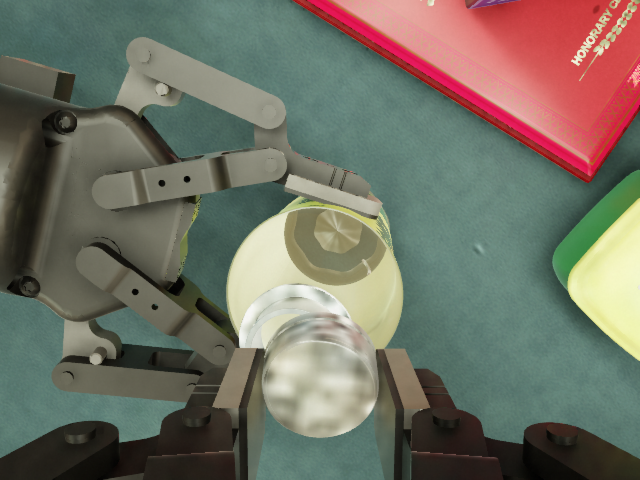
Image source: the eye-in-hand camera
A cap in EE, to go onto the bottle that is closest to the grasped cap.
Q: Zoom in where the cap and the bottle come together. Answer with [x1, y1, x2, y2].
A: [210, 200, 490, 480]
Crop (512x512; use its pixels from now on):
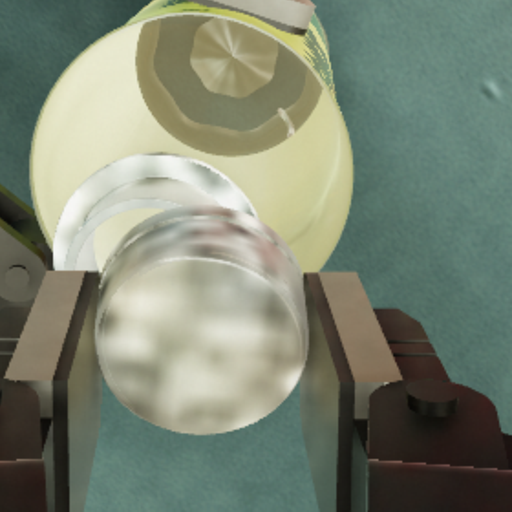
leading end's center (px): (201, 297)
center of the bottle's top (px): (150, 283)
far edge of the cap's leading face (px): (176, 383)
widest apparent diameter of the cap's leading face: 208 px
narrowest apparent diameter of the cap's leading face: 181 px
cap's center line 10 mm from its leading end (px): (201, 338)
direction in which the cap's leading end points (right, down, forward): [0.00, -0.34, 0.94]
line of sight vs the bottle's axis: 21°
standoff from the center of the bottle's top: 5 mm
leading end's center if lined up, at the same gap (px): (146, 296)
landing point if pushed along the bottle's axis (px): (204, 285)
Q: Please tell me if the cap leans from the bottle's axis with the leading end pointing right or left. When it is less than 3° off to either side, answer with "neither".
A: left
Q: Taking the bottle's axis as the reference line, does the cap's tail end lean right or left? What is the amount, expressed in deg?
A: 6° right
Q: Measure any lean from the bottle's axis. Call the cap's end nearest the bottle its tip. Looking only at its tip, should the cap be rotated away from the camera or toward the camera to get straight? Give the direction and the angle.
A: Away from the camera, 9°
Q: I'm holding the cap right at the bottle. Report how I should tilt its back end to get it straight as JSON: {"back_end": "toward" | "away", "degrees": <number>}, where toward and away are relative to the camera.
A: {"back_end": "toward", "degrees": 9}
